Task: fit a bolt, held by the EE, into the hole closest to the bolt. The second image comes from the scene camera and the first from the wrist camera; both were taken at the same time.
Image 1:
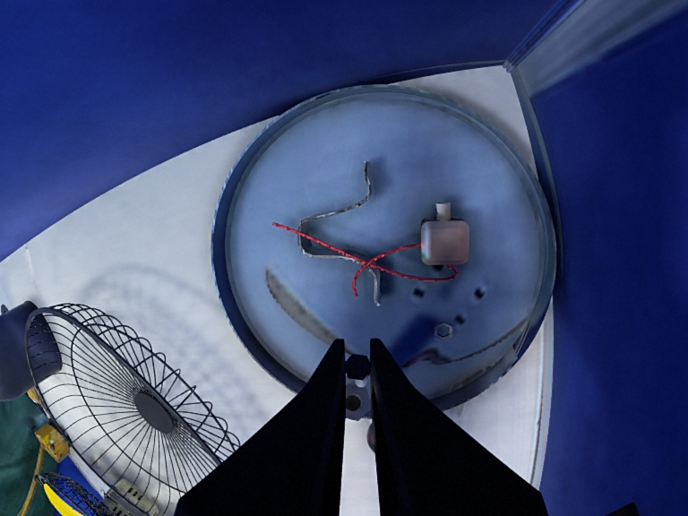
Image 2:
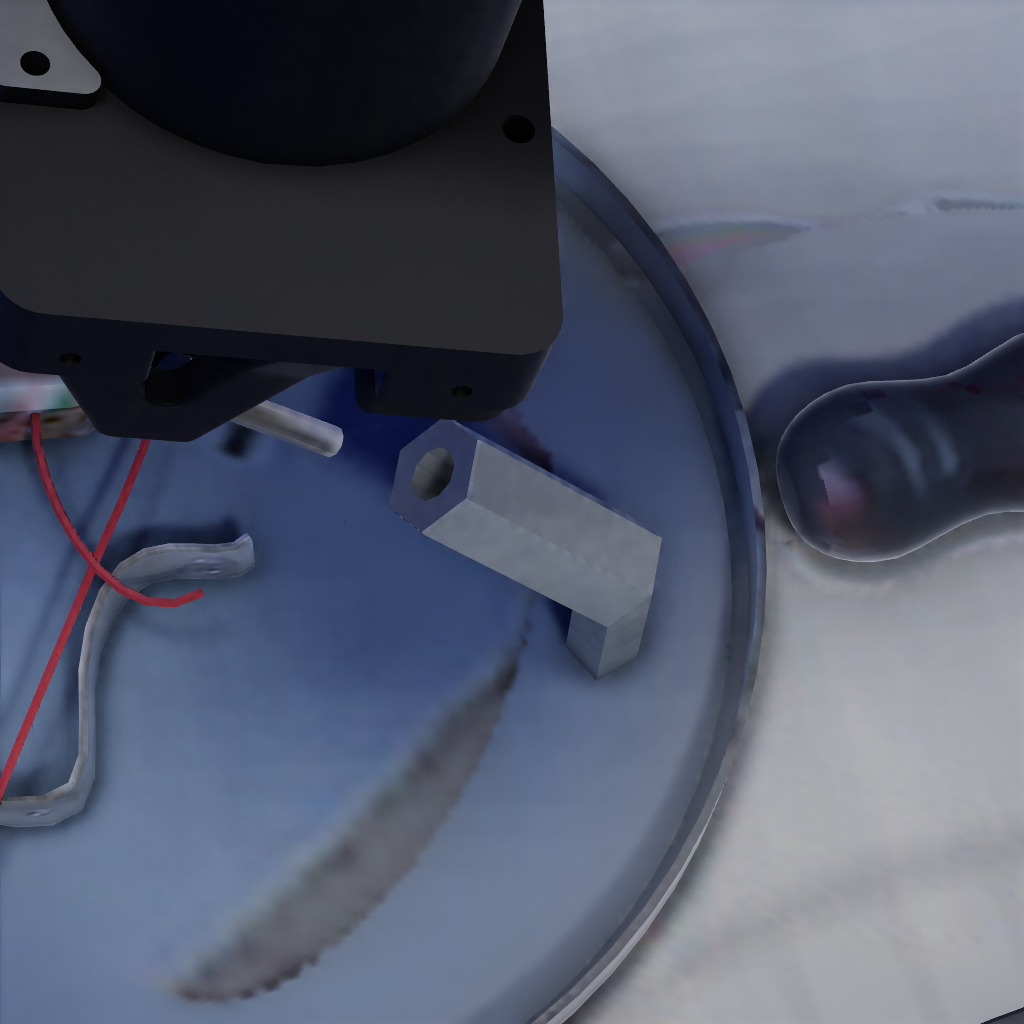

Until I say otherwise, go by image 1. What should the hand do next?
Swing the bolt's back end 4° right and 5° toward the bottom of the picture, pivoting on its leading end. Move the bolt 4 mm left and 8 mm toward the bottom of the picture. Then guide it straight in.
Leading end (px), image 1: [361, 382]
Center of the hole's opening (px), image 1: [352, 402]
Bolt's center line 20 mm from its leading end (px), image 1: [359, 373]
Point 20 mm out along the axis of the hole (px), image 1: [352, 400]
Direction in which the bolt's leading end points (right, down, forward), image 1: [0.09, 0.52, 0.85]
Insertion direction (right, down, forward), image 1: [0.03, 0.45, 0.89]
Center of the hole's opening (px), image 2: [432, 473]
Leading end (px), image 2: [332, 441]
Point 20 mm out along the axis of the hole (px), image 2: [339, 425]
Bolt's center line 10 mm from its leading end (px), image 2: [281, 422]
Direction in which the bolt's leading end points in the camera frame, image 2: [0.71, 0.26, 0.65]
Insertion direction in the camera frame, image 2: [0.66, 0.34, 0.67]
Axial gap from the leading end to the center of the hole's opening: 13 mm
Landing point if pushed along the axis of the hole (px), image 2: [390, 471]
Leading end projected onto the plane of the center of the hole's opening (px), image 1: [360, 384]
